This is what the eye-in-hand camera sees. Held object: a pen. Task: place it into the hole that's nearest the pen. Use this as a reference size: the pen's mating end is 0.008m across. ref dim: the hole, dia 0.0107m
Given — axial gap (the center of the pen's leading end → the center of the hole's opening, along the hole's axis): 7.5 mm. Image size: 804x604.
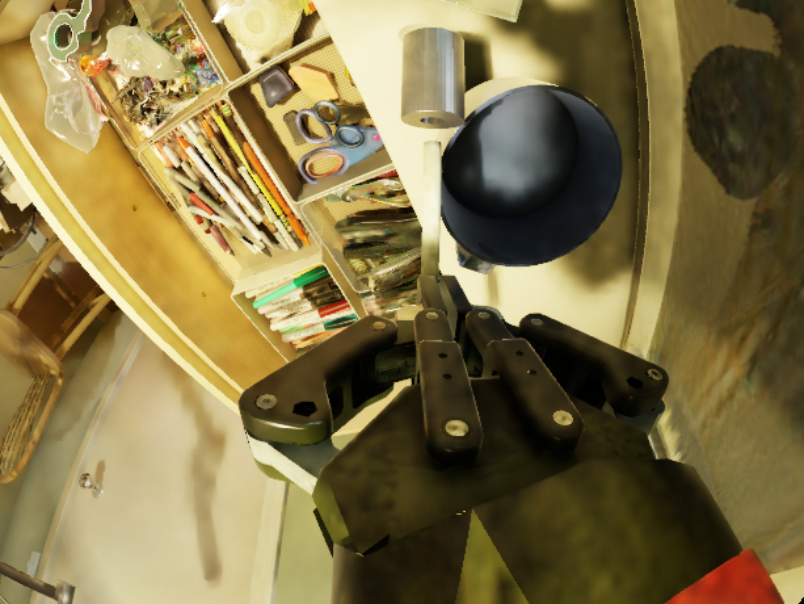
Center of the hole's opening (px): (432,120)
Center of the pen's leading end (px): (432,142)
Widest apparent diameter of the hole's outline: 25 px
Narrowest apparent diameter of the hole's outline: 7 px
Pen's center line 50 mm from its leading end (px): (430,254)
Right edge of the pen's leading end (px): (441,142)
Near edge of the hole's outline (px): (432,117)
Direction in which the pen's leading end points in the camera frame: [0.01, -0.99, -0.15]
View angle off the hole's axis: 74°
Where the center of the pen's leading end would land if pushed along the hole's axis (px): (432,126)
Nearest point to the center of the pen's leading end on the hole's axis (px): (432,137)
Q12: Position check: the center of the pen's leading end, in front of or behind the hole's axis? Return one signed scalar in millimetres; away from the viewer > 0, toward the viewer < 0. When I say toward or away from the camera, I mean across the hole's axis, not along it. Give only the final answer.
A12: 8.5
